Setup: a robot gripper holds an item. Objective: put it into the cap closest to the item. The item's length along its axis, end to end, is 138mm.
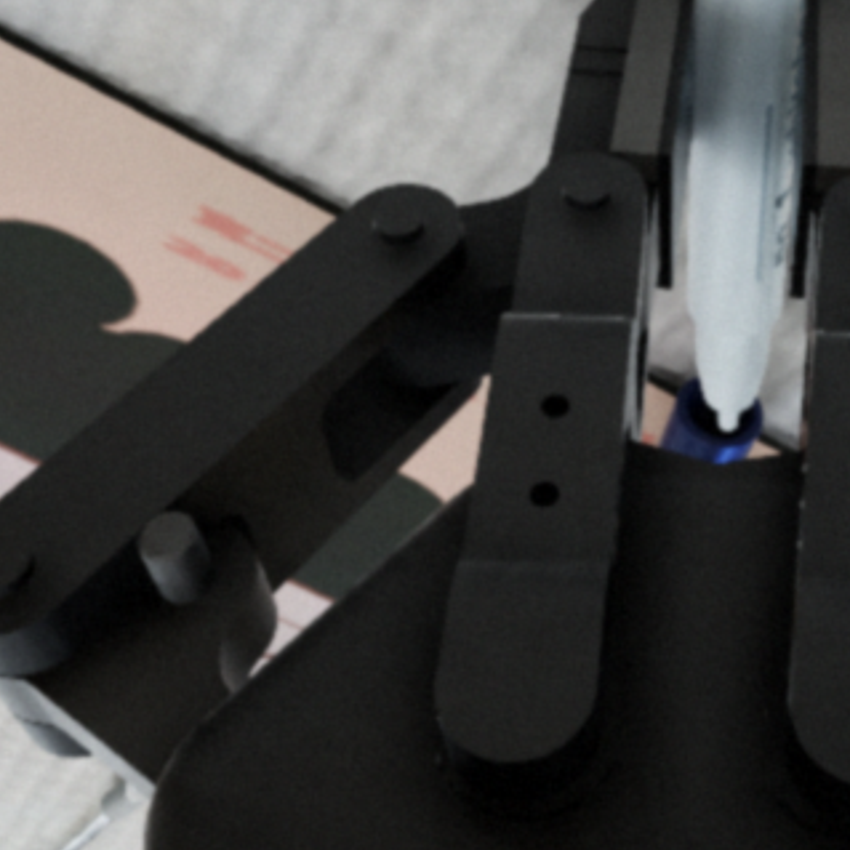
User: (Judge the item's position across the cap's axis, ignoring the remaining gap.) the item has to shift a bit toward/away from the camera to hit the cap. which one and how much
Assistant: away, 8.1 mm
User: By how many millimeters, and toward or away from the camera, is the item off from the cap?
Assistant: 8.1 mm toward the camera.
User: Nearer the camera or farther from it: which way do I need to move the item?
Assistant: Farther from it.
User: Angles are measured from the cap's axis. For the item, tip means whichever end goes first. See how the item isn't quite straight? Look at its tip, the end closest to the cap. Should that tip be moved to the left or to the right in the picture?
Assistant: Left
